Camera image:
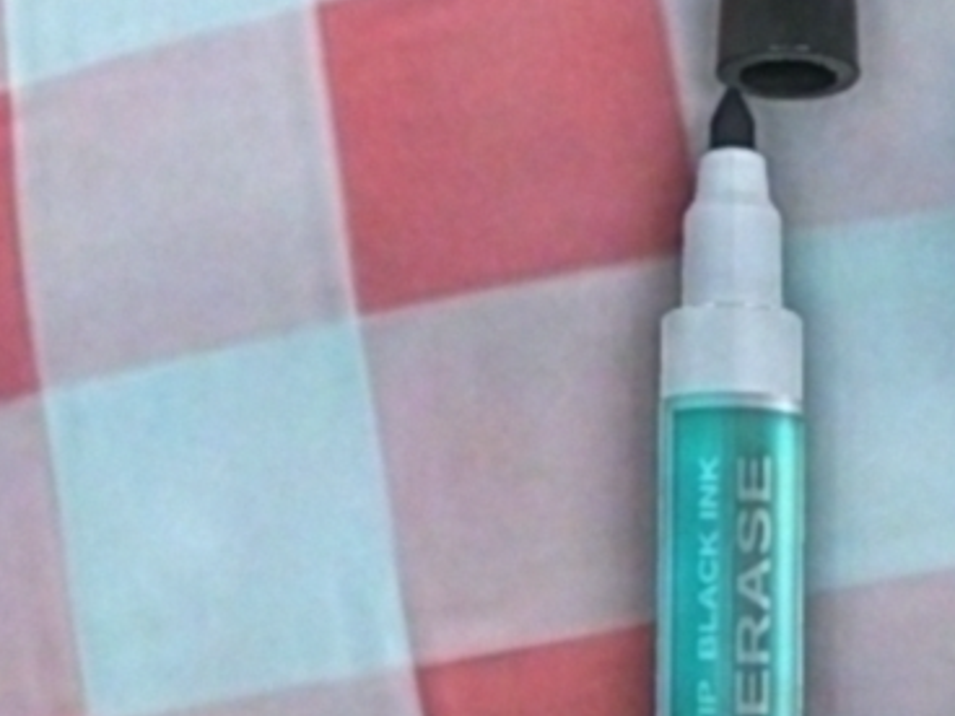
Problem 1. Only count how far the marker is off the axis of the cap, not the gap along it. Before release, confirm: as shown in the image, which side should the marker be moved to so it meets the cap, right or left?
Right

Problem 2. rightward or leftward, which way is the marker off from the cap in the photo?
leftward
